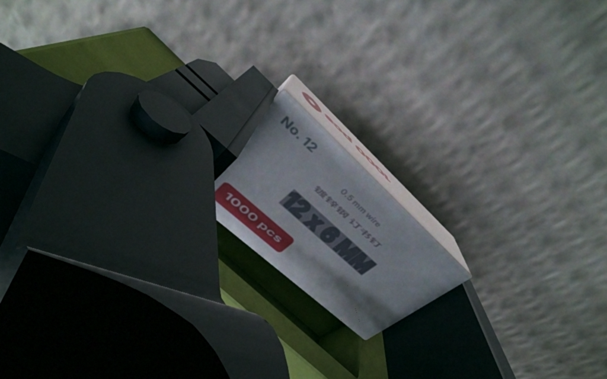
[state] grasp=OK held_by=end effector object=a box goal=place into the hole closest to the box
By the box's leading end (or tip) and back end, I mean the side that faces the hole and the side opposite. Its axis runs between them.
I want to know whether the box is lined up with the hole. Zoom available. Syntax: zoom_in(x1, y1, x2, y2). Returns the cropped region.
zoom_in(90, 39, 430, 379)
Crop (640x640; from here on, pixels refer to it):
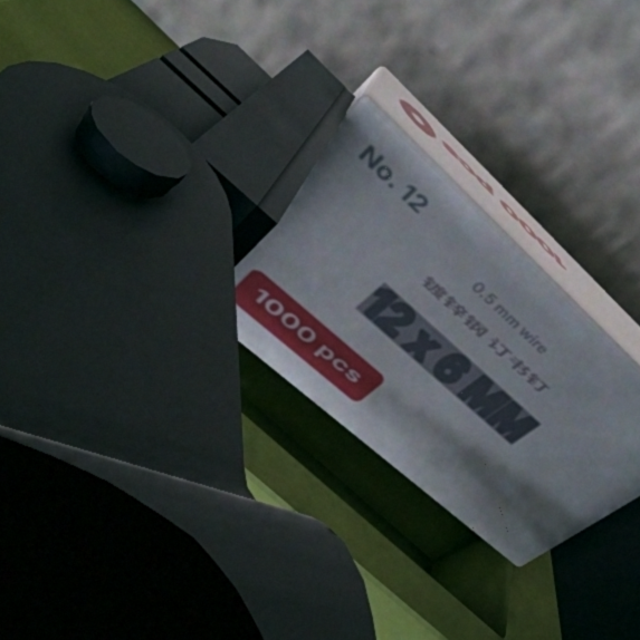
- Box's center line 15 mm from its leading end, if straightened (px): (454, 344)
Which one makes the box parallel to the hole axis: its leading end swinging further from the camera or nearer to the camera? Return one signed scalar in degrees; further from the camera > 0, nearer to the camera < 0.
6
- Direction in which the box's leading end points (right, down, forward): [-0.70, 0.61, 0.38]
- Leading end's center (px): (369, 404)
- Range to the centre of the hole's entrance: 9.3 cm
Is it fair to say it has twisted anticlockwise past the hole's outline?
Yes
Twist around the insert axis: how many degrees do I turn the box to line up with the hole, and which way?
4°, clockwise
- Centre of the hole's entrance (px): (354, 432)
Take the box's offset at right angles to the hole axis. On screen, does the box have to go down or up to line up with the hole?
Down
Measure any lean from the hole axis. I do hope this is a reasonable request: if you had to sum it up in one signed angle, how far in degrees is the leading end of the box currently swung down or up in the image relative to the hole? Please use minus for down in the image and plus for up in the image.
-3°
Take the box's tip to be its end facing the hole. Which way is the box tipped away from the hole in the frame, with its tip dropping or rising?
dropping
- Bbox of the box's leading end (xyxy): [174, 235, 518, 570]
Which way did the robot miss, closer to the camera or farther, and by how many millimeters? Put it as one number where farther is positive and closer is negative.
+0.7 mm
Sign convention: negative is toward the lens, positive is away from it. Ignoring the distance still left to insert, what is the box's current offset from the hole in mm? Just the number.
0.7
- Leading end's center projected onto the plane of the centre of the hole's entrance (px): (349, 418)
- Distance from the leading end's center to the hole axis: 1.9 mm
